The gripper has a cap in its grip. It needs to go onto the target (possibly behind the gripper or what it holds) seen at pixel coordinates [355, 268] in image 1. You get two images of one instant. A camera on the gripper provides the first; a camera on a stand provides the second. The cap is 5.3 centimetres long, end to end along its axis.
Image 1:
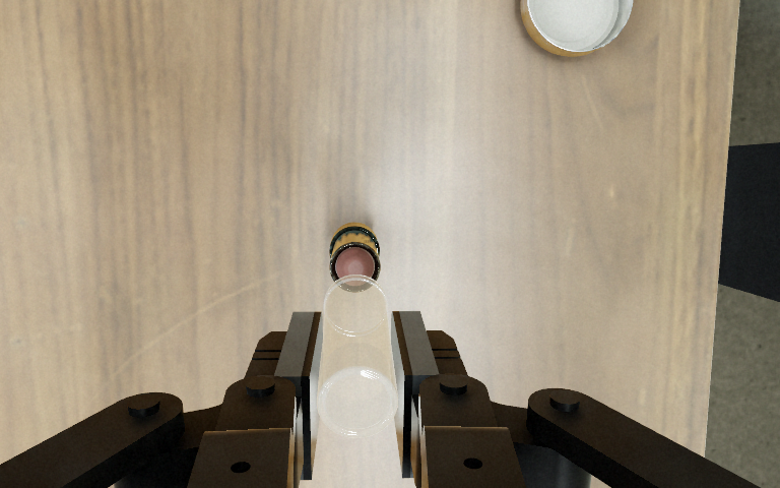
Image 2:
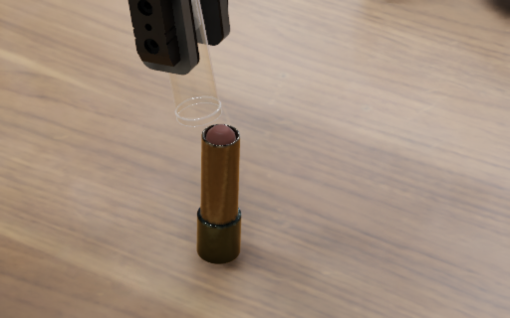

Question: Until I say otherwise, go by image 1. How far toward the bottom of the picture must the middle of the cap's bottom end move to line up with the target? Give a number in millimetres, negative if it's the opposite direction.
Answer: -9.6

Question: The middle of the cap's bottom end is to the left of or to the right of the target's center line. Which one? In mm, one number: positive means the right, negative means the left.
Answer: 0.1

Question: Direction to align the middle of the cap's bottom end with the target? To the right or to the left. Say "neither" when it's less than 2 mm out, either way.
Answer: neither

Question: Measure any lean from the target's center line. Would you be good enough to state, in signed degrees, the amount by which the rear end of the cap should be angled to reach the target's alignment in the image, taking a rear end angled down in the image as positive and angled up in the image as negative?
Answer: -12°
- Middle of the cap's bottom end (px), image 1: (355, 303)
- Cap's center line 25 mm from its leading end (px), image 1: (356, 344)
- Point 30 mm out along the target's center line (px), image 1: (355, 286)
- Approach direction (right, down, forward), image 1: [-0.06, -0.11, 0.99]
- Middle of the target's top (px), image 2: (221, 128)
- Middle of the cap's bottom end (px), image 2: (199, 114)
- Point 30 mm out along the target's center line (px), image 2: (222, 64)
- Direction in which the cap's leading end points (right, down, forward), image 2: [0.16, 0.84, 0.51]
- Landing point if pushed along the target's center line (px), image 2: (199, 121)
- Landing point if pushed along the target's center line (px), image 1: (355, 301)
